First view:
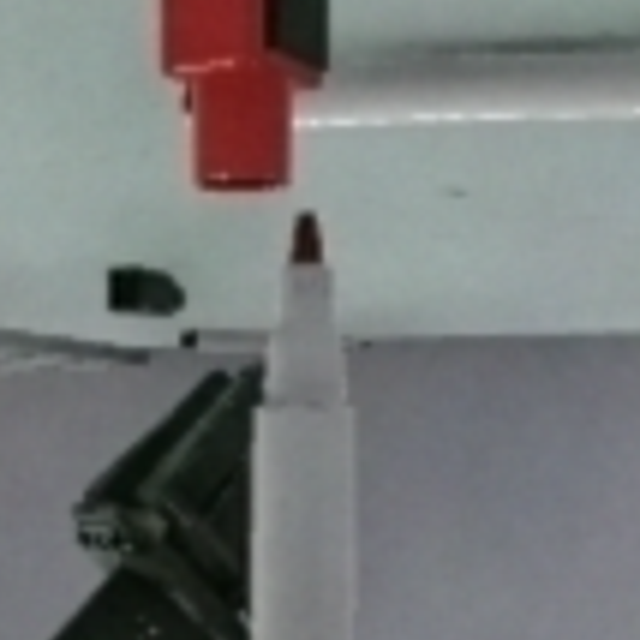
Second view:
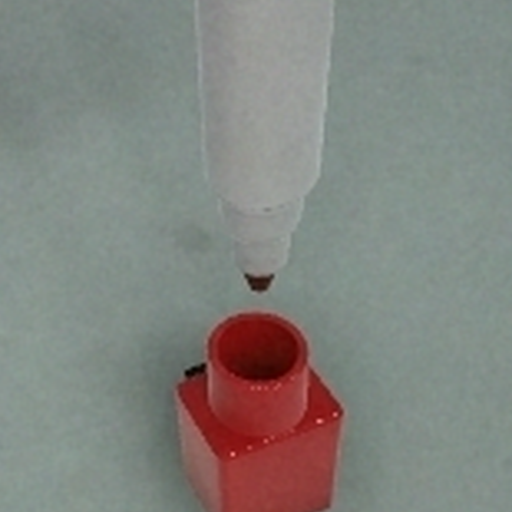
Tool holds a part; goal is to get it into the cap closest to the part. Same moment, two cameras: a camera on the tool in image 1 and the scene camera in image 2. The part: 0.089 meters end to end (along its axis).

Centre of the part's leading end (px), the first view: (306, 211)
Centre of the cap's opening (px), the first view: (242, 185)
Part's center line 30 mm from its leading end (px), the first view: (304, 537)
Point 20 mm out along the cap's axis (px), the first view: (242, 401)
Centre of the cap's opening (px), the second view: (256, 349)
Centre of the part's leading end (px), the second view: (259, 286)
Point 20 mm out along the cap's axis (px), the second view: (257, 225)
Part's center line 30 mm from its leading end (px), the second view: (262, 73)
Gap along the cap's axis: 2 mm
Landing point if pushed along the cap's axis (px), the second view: (259, 300)
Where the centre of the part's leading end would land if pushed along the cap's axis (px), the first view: (306, 184)
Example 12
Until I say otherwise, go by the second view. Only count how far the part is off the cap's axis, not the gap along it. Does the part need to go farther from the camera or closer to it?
Closer to the camera, by 6 mm.
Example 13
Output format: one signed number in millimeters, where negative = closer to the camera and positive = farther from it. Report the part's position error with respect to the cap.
6
